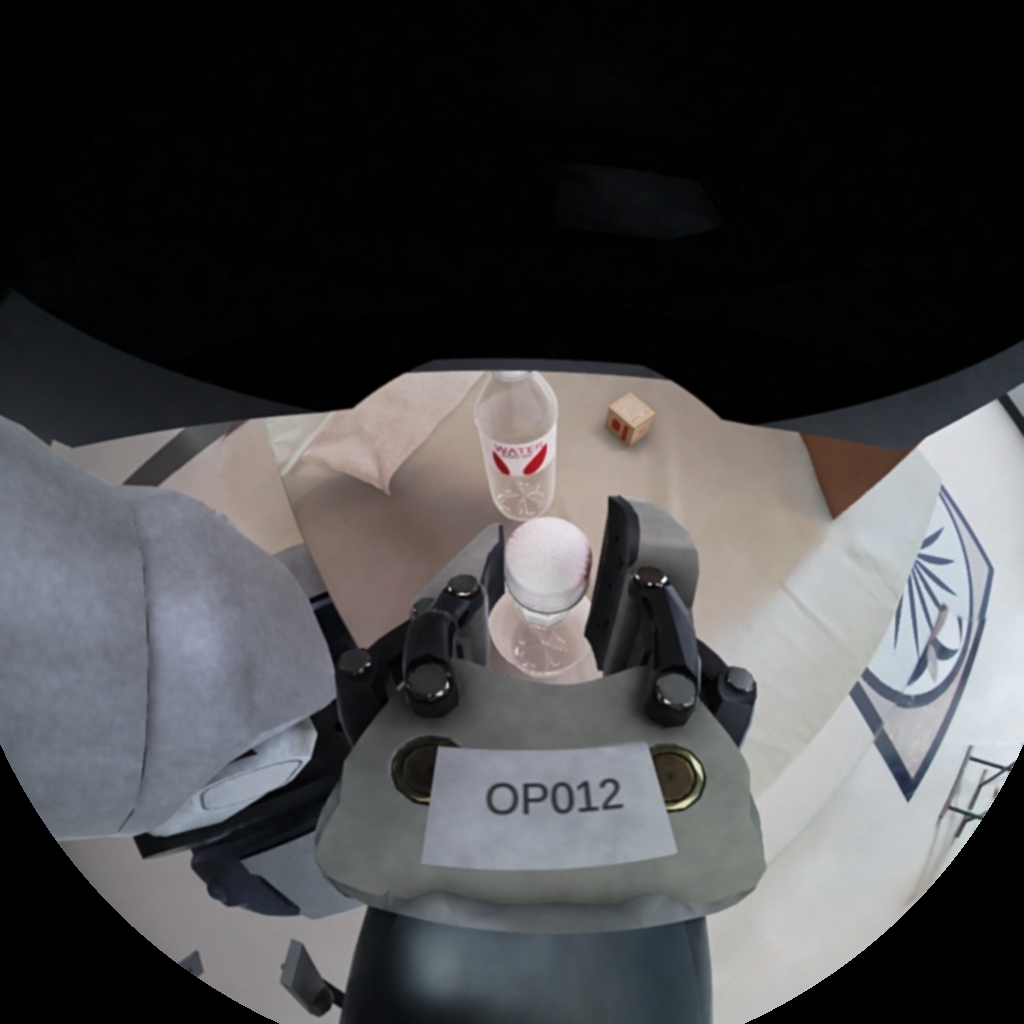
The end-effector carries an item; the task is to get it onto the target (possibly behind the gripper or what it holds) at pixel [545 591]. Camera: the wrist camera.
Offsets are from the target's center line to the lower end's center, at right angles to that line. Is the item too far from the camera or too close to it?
Too close to the camera, by 0.9 mm.
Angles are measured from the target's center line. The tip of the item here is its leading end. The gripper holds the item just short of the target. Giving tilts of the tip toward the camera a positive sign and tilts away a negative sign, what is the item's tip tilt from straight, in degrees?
+6°
